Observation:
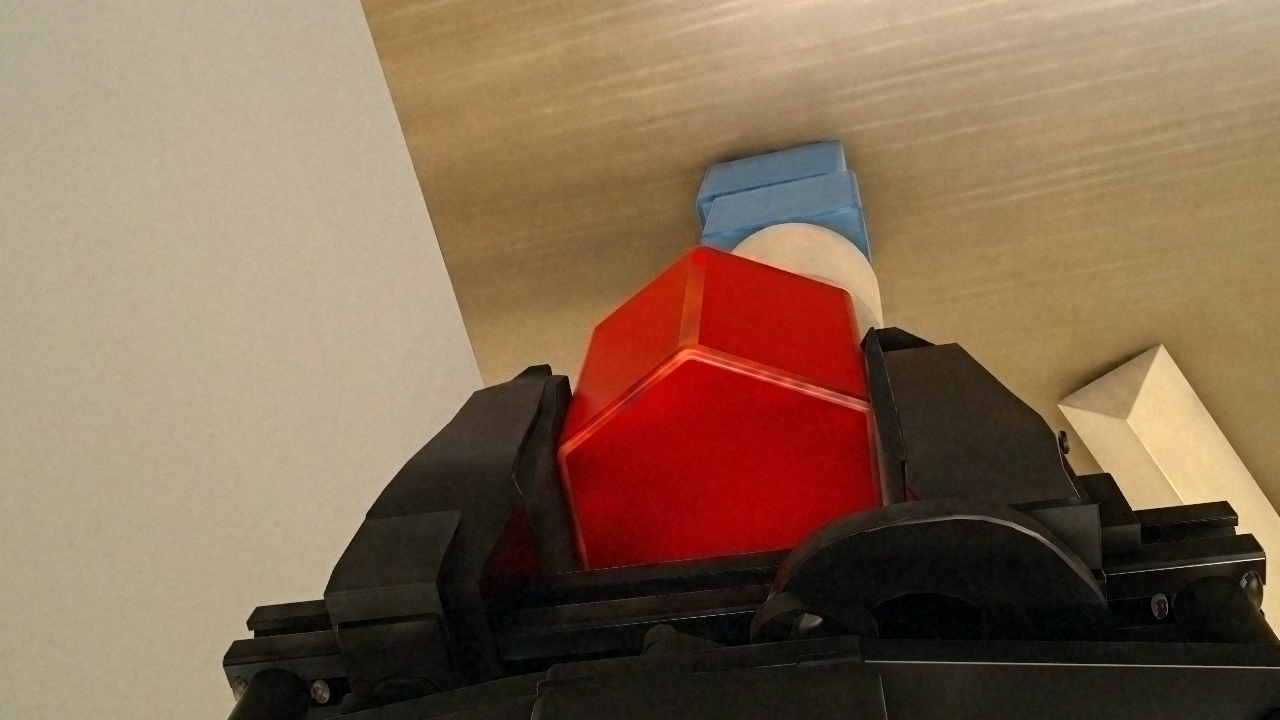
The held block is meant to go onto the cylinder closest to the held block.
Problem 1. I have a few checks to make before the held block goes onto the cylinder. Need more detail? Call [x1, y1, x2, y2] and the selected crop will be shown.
[470, 60, 980, 570]
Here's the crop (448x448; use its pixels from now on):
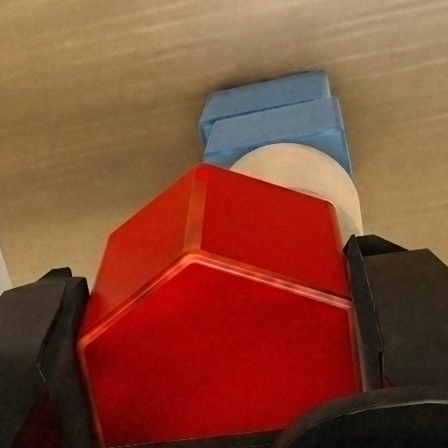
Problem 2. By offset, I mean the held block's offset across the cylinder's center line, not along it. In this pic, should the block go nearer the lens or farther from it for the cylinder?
Farther
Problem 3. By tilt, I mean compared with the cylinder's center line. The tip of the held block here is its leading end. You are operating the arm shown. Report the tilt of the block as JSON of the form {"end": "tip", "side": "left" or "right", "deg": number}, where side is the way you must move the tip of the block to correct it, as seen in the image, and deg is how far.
{"end": "tip", "side": "right", "deg": 3}
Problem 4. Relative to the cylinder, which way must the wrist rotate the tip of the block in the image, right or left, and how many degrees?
Right, 3 degrees
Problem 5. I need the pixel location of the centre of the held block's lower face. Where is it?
(227, 278)
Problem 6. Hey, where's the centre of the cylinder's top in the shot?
(283, 265)
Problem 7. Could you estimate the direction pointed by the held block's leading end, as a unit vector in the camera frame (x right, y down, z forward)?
[0.09, -0.38, 0.92]
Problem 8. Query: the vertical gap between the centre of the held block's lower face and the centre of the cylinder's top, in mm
12 mm
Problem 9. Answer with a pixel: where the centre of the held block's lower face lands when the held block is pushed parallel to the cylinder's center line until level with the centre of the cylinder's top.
(232, 253)
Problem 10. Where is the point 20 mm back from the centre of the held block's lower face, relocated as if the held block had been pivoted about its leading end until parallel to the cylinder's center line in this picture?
(217, 330)
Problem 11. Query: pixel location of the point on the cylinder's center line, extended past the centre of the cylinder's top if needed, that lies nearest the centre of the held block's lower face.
(281, 291)
